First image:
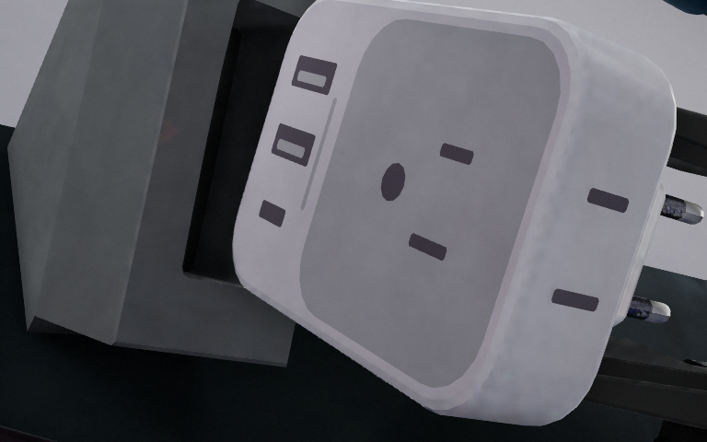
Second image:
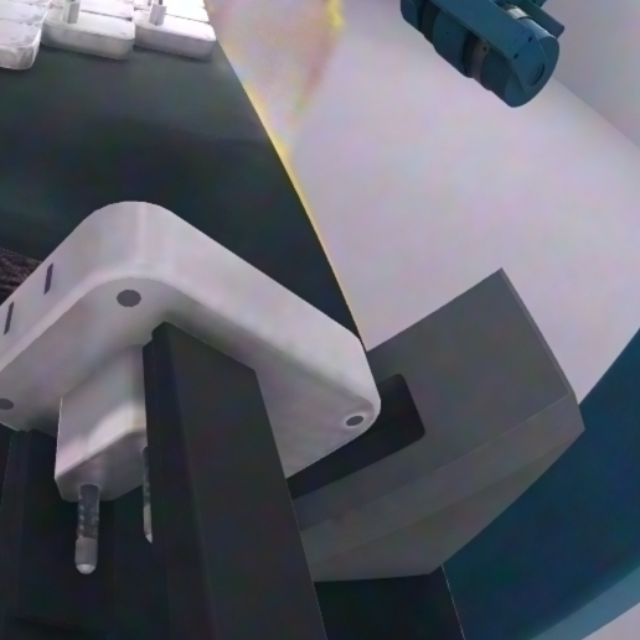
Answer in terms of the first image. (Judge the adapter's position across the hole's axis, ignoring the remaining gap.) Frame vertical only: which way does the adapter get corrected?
Toward the bottom
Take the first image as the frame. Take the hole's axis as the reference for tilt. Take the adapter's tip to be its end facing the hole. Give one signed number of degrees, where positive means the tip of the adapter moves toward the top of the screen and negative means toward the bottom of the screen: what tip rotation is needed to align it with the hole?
-8
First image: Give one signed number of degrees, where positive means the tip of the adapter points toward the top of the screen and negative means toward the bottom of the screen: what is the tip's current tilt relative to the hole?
8
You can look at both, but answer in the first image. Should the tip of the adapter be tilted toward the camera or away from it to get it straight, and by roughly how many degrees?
Toward the camera, 8°
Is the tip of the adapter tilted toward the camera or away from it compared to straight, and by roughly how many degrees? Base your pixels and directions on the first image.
Away from the camera, 8°
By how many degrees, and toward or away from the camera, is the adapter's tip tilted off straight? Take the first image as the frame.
8 degrees, away from the camera.
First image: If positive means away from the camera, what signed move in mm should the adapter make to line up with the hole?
-1 mm
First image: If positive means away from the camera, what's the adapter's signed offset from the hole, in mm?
+1 mm
